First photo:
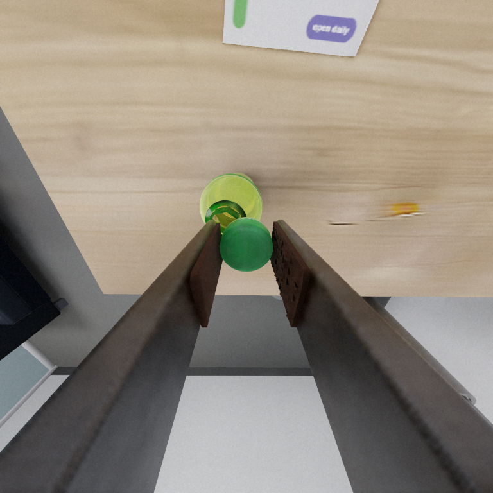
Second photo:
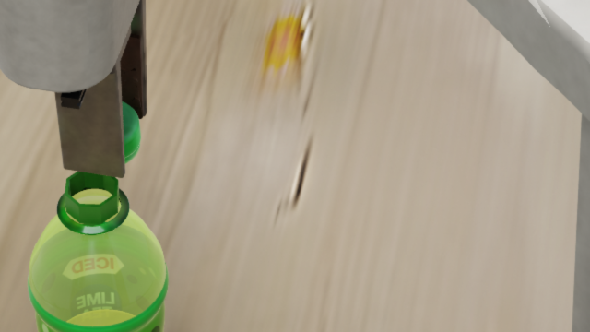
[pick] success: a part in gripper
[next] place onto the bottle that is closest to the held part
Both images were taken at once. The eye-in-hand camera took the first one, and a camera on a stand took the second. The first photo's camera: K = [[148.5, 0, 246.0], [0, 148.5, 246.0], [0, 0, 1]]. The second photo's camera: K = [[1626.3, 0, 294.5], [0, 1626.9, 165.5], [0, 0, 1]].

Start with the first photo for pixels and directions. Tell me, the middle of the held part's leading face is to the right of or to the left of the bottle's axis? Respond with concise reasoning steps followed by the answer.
Leading end at [246, 239], bottle at [224, 227]
Gap along the axis ≈ 12.1 mm
Pushed straight on, it lands at [246, 232]
Its miss has a component of 22.6 px to the right
Scale that way ≈ 1.44 px/mm
Offset = 22.6 / 1.44 = 15.7 mm
Final answer: Right

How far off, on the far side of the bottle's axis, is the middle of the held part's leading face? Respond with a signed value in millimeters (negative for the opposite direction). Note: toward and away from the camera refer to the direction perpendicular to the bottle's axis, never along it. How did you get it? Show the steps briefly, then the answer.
The first photo: leading end at [246, 239], bottle at [224, 227]
The second photo: leading end at [107, 144], bottle at [91, 186]
Let g be the gap along the axis, d the offset away from the first photo's camera, and s the offset to the right in the first photo
s ≈ 15.7 mm
In the first photo it looks 1.9 mm out along the axis: 0.36 g + 0.91 d - 0.19 s = 1.9
In the second photo it looks 18.1 mm out along the axis: 0.68 g - 0.36 d + 0.64 s = 18.1
Solving: g = 12.1 mm, d = 0.6 mm
Final answer: +0.6
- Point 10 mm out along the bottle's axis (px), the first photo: [222, 233]
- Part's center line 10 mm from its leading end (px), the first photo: [246, 246]
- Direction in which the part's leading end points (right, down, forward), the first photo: [-0.01, -0.44, 0.90]
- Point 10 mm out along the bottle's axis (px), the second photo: [90, 171]
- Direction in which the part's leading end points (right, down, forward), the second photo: [-0.03, 0.70, 0.72]
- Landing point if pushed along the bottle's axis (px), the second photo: [108, 163]
